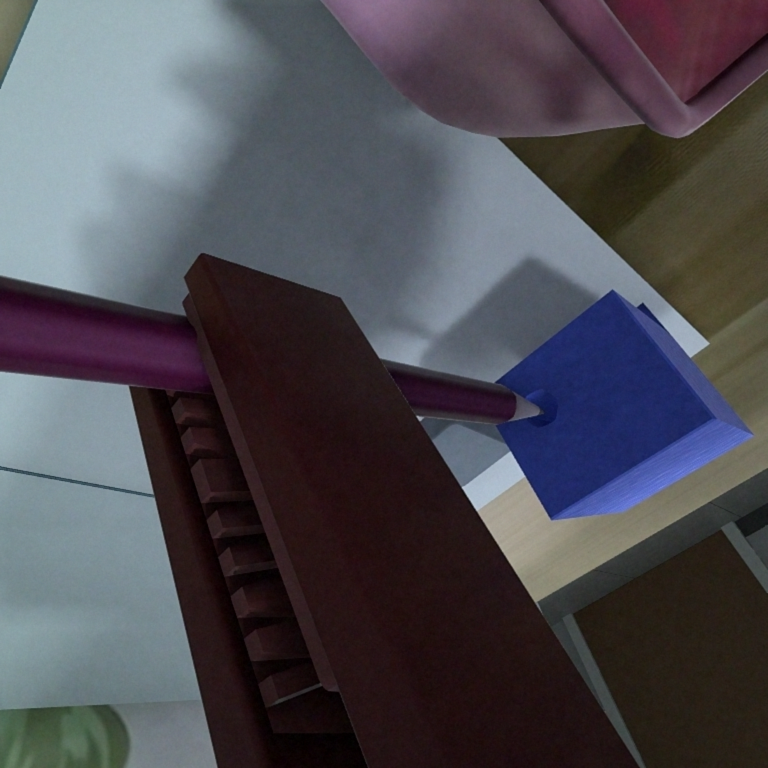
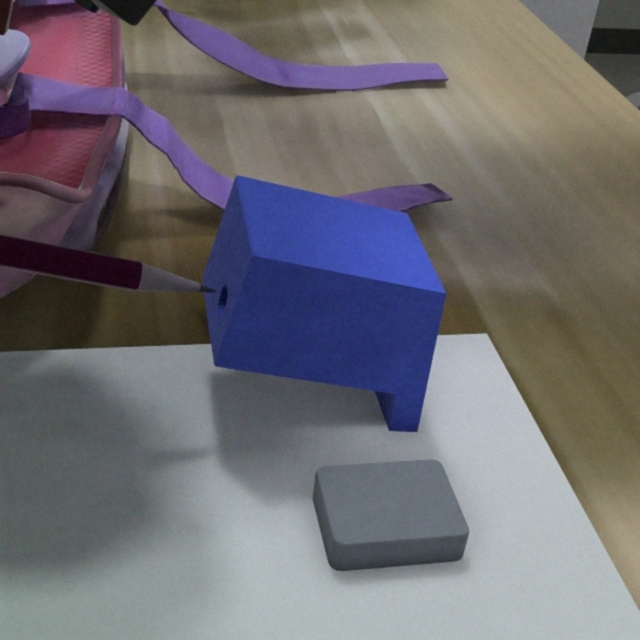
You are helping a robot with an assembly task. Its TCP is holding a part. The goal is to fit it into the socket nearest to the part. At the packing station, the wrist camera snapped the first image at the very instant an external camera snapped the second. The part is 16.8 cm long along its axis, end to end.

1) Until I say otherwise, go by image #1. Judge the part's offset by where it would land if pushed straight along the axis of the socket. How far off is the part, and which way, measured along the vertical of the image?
1 mm toward the bottom
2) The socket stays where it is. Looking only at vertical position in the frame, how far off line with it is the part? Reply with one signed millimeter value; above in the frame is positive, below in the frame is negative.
-1 mm
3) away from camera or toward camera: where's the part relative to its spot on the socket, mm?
toward camera, 2 mm
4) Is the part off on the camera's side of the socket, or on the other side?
the camera's side
